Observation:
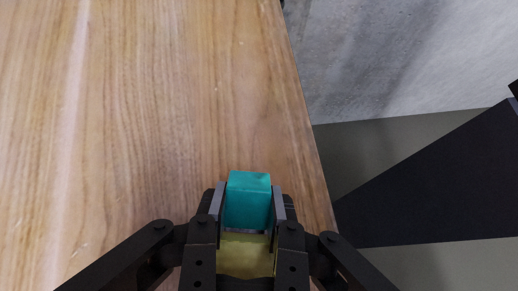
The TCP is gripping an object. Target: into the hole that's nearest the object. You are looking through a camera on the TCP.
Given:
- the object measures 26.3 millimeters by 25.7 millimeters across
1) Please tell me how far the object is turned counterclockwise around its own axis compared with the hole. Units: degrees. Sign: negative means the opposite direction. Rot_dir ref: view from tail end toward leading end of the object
0.4

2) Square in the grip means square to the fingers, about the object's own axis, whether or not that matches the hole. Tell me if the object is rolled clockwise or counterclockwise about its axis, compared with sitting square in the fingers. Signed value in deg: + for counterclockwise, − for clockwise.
-0.5

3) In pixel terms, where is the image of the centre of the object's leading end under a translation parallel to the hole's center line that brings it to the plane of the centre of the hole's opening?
[245, 227]

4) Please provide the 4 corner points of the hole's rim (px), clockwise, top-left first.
[225, 219], [265, 222], [267, 234], [221, 230]

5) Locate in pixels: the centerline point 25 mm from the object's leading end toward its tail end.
[249, 182]

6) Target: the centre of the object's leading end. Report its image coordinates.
[246, 217]

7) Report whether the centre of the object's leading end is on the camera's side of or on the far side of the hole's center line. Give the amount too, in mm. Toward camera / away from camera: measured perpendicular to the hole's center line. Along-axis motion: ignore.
Hard to tell from this view: probably between 4 mm to the camera's side and 6 mm to the far side. A closer look or another angle would help.

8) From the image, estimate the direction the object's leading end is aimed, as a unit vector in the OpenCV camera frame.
[-0.09, 0.94, 0.33]

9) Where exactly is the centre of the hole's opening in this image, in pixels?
[244, 226]

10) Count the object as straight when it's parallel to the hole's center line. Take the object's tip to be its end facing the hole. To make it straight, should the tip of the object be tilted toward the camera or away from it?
The tip should be tilted 21.3° toward the camera.

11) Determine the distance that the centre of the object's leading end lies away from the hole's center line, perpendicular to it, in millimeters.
3 mm
